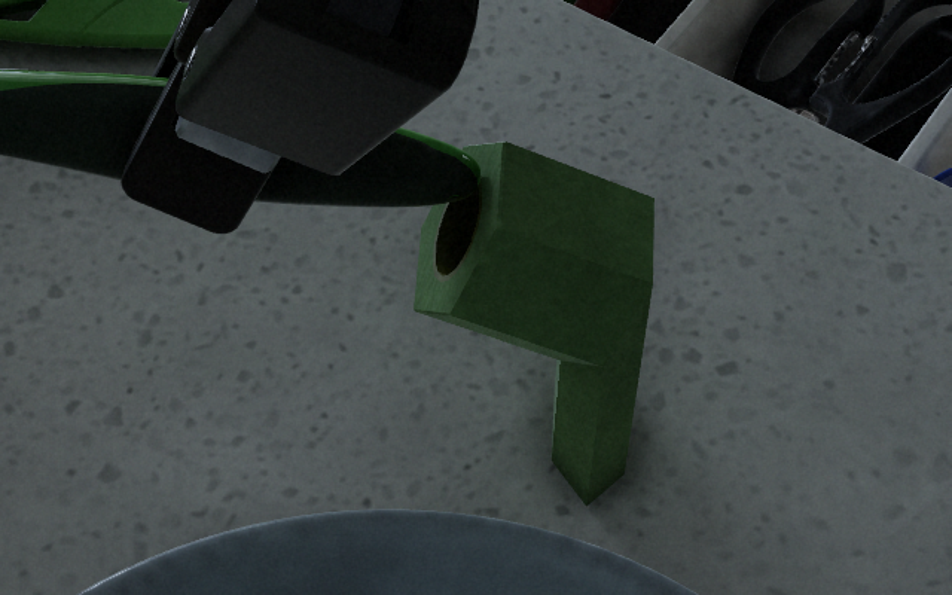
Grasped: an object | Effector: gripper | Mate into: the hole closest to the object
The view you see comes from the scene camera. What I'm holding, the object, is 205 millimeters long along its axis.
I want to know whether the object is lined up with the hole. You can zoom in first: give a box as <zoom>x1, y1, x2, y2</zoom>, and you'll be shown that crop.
<zoom>340, 0, 650, 310</zoom>
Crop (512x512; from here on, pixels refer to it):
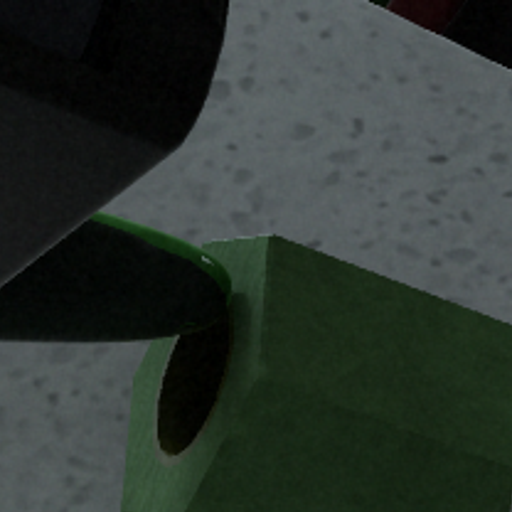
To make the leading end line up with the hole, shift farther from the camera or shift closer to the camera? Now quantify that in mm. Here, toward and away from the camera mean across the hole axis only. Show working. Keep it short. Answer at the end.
Leading end at (231, 294), hole at (192, 376)
Gap along the axis ≈ 0.5 mm
Pushed straight in, it lands at (236, 296)
Its miss has a component of 13.4 px closer to the camera
Scale that way ≈ 3.15 px/mm
Offset = 13.4 / 3.15 = 4.3 mm
Final answer: farther, 4.3 mm
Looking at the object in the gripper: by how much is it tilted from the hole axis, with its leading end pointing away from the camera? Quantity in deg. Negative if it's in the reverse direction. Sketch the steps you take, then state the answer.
If it were straight, the object would be seen about 69° from end-on
It's seen about 80° from end-on
Its tail end leans 80 - 69 = 11° farther from the camera, so its leading end points closer to the camera
Final answer: -11
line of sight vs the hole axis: 69°
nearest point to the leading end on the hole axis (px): (188, 374)
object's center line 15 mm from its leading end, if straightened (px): (111, 250)
